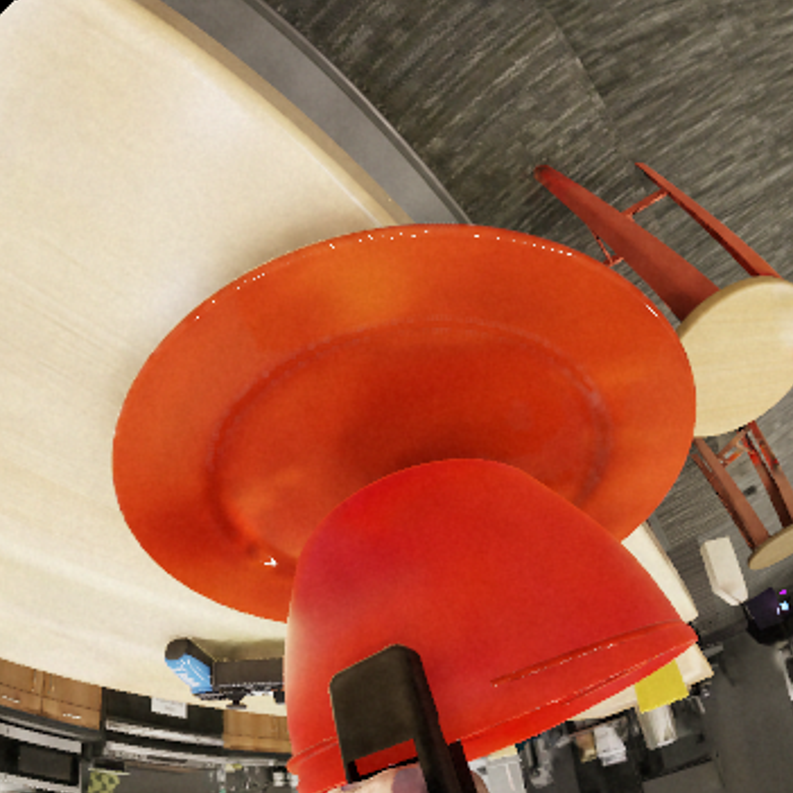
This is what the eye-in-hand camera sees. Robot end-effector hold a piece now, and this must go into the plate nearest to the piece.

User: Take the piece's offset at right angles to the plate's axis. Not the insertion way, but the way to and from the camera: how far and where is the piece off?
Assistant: 13.2 mm too close to the camera
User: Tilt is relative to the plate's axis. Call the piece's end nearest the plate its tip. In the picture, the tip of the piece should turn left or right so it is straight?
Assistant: right
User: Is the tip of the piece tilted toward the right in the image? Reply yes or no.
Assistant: no
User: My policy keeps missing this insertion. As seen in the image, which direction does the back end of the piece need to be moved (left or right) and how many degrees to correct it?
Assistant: Left, 9 degrees
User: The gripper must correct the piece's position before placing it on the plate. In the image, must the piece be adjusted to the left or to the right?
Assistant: To the left
